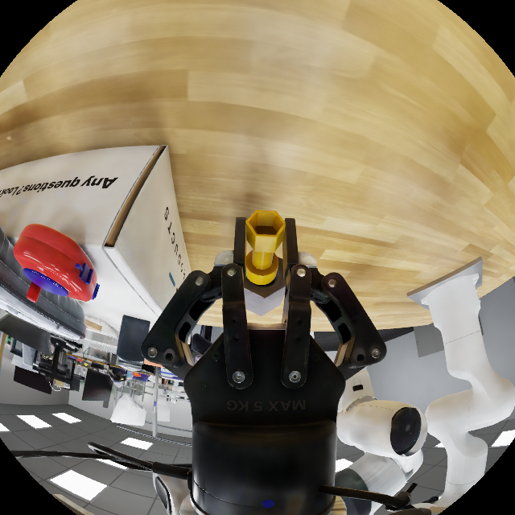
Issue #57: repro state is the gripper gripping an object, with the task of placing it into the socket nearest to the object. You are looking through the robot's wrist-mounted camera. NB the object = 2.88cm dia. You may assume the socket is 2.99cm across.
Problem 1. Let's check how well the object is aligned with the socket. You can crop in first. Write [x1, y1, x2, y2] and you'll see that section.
[200, 190, 320, 310]
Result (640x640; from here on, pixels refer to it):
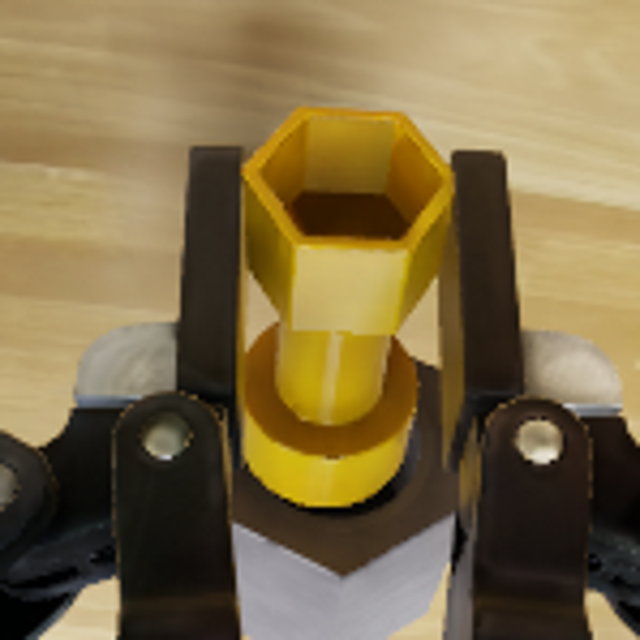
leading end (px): (323, 434)
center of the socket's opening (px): (335, 439)
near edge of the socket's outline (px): (325, 517)
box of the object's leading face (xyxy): [239, 364, 406, 508]
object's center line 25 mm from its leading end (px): (332, 352)
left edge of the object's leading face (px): (240, 423)
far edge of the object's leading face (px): (332, 365)
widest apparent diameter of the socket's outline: 171 px
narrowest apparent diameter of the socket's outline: 150 px
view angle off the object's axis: 30 degrees
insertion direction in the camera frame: [-0.04, 0.53, 0.85]
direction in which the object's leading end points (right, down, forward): [-0.04, 0.56, 0.83]
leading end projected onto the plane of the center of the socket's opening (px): (322, 440)
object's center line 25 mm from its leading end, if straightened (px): (332, 356)
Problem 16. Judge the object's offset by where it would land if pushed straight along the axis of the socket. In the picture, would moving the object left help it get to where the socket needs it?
No
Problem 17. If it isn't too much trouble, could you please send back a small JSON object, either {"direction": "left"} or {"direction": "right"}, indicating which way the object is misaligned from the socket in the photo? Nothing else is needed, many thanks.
{"direction": "left"}
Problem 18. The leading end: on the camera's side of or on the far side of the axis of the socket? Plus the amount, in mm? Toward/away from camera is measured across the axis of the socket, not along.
0 mm
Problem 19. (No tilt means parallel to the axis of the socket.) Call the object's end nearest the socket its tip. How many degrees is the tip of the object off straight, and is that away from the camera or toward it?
2°, toward the camera
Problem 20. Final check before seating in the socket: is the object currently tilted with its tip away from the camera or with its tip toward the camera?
It is tilted with its tip 2° toward the camera.
